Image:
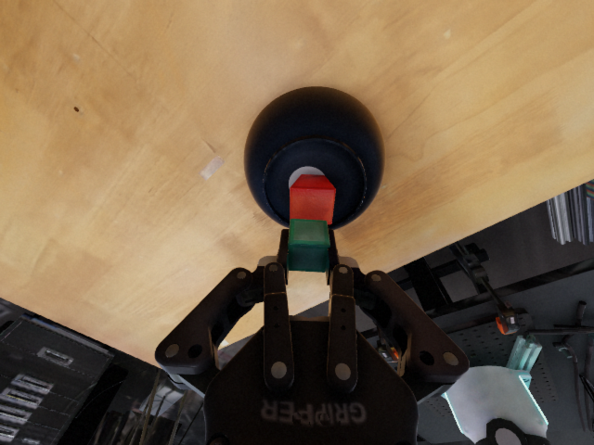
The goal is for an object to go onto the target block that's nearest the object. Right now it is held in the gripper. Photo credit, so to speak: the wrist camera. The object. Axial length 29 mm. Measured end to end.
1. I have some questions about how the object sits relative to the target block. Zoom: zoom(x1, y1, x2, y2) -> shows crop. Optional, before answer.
zoom(280, 160, 400, 280)
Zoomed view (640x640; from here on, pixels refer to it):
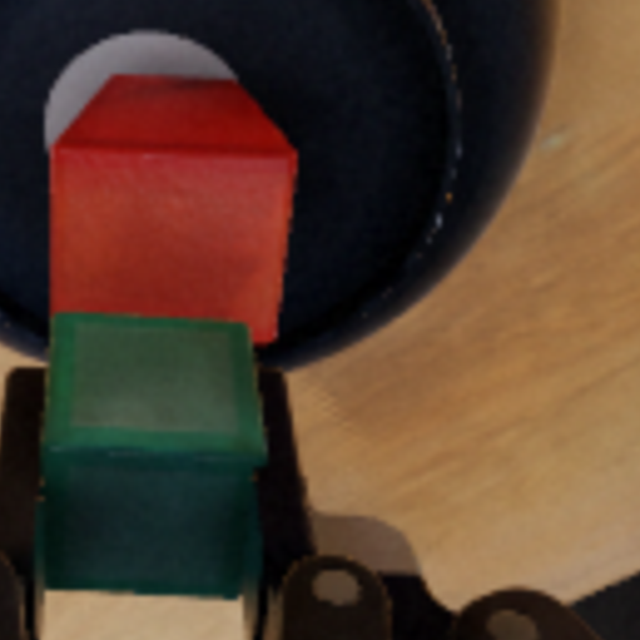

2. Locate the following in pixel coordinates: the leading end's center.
(144, 386)

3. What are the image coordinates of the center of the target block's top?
(168, 251)

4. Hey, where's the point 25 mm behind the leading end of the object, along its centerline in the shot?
(146, 504)

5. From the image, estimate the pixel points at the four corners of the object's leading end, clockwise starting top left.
(52, 306), (251, 318), (228, 460), (45, 450)

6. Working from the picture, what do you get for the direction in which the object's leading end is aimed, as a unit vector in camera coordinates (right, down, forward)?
[0.02, -0.59, 0.81]

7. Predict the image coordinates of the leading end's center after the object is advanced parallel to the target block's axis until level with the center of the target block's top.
(146, 265)

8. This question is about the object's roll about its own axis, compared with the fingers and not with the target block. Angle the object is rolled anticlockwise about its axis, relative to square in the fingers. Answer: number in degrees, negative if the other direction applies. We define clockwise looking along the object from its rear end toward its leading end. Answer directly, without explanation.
-3

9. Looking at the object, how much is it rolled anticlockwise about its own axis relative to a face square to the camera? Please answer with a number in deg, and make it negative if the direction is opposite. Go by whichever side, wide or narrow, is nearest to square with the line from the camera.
-5

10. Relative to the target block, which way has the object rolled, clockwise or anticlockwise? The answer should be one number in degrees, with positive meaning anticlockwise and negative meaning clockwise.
-2

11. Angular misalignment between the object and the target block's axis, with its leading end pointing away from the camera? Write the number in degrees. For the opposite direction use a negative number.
-1

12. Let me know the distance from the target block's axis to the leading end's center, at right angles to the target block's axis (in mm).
4.6 mm
